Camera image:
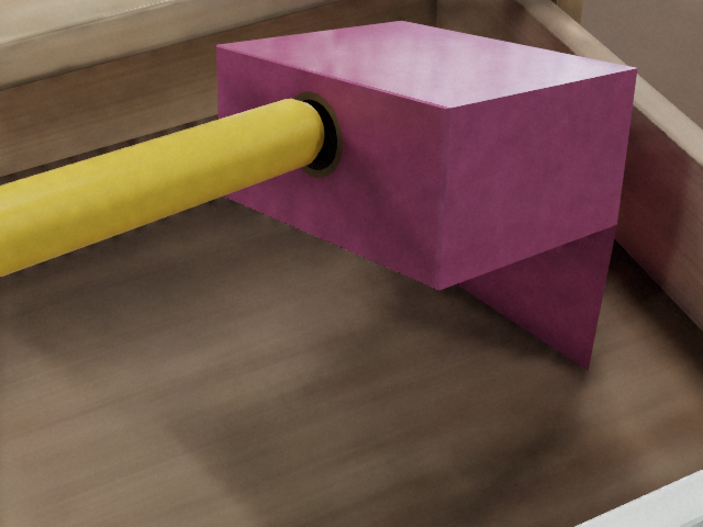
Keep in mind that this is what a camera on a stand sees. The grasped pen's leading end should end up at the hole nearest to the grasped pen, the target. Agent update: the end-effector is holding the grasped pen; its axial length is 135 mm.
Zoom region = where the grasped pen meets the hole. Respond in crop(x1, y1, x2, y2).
crop(80, 0, 400, 320)
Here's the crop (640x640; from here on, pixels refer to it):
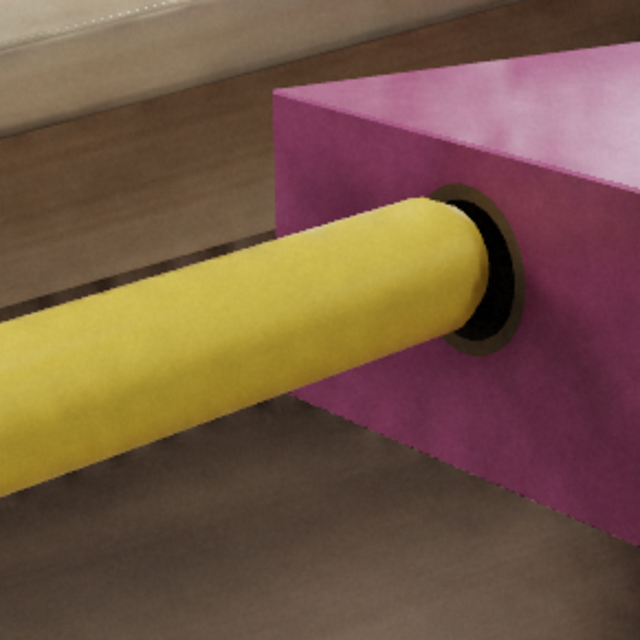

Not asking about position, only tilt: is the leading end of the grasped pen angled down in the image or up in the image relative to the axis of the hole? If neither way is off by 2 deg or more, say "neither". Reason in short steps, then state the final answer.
Leading end at (452, 257)
50 mm back along its center line: (53, 391)
If it were straight, that would be at (33, 342)
The difference has a component of 51.7 px down in the image
At about 10.99 px/mm, that's 51.7 / 10.99 = 4.7 mm
Its tail end leans asin(4.7 / 50) = 5° that way, so its leading end points up in the image
Final answer: Up

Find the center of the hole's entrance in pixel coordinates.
(466, 271)

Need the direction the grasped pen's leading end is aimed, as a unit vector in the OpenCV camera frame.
[0.71, -0.33, 0.63]

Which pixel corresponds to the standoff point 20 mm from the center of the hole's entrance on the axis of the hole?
(315, 303)

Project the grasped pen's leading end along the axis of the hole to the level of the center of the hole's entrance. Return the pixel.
(461, 255)
